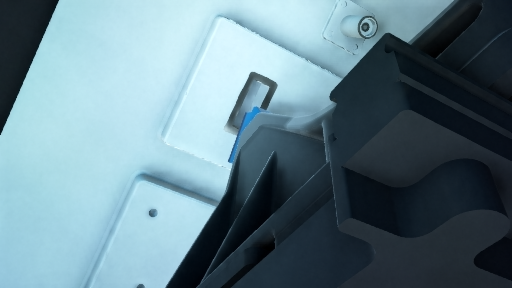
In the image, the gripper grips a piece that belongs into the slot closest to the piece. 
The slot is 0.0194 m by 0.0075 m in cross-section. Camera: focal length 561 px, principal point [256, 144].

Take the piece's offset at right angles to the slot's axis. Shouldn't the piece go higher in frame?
Yes
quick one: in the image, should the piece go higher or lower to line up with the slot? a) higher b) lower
a
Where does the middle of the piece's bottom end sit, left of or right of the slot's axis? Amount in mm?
7.2 mm left
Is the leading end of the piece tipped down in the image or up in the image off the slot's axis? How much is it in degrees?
10 deg down
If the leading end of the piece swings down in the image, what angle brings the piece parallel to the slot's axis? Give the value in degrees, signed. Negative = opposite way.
-10
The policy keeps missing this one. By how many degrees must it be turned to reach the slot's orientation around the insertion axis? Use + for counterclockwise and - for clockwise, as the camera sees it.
-2°
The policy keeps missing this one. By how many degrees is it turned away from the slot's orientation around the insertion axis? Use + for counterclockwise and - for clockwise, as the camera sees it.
2°
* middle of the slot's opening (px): [251, 106]
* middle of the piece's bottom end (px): [244, 140]
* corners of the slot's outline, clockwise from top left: [253, 78], [271, 87], [248, 133], [231, 126]
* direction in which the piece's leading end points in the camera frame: [-0.38, -0.04, 0.92]
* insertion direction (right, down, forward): [-0.31, -0.23, 0.92]
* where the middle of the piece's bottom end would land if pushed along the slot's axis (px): [232, 131]
